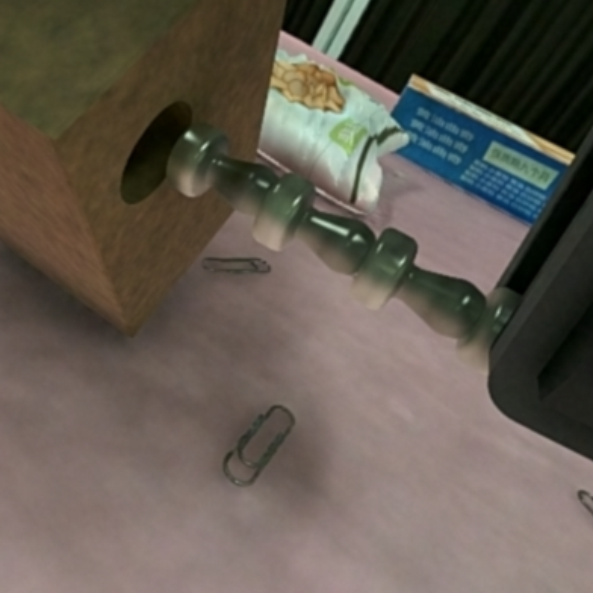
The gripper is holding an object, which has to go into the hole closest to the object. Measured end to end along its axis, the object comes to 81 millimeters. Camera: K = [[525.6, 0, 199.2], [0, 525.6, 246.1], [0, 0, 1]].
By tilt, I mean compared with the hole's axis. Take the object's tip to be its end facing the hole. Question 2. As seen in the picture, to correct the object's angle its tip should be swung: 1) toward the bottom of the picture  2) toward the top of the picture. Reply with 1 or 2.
2
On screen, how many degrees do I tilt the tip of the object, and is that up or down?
3°, up
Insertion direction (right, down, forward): [-0.81, -0.54, 0.24]
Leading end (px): (184, 152)
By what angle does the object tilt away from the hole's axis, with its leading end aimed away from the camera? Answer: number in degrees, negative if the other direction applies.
2
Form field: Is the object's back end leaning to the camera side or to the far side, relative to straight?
The back end leans 2° to the camera side.
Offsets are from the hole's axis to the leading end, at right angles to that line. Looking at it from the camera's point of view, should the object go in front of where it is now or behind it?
front
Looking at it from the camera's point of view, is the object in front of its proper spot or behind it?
behind
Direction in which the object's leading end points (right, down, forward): [-0.82, -0.49, 0.28]
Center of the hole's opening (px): (157, 154)
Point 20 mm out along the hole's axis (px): (267, 223)
